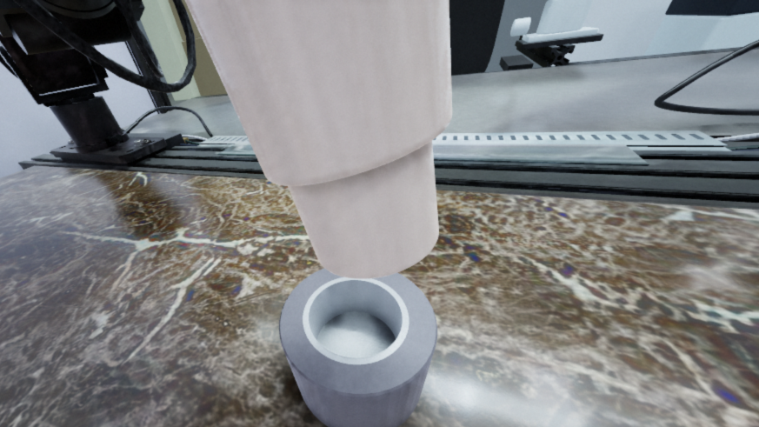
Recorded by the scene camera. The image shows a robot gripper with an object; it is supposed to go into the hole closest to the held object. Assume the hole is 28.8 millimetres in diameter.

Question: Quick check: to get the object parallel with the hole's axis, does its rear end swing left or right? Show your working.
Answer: Lower end at (374, 241)
30 mm back along its center line: (335, 83)
If it were straight, that would be at (377, 74)
The difference has a component of 42.3 px left
At about 6.91 px/mm, that's 42.3 / 6.91 = 6.1 mm
Its rear end leans asin(6.1 / 30) = 12° that way, so its lower end points right
Answer: Right
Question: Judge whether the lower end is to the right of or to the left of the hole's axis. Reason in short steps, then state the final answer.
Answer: Lower end at (374, 241), hole at (354, 313)
Gap along the axis ≈ 32.5 mm
Pushed straight in, it lands at (372, 328)
Its miss has a component of 18.3 px right
Scale that way ≈ 3.35 px/mm
Offset = 18.3 / 3.35 = 5.5 mm
Answer: Right
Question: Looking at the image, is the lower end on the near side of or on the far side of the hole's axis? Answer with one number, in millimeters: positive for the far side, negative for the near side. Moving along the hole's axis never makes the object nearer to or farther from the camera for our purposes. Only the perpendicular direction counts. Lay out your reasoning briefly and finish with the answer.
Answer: Lower end at (374, 241), hole at (354, 313)
Gap along the axis ≈ 32.5 mm
Pushed straight in, it lands at (372, 328)
Its miss has a component of 14.4 px to the near side
Scale that way ≈ 2.81 px/mm
Offset = 14.4 / 2.81 = 5.1 mm
Answer: -5.1
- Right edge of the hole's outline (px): (402, 314)
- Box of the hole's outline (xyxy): [308, 280, 402, 357]
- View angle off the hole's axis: 36°
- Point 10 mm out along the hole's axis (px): (352, 292)
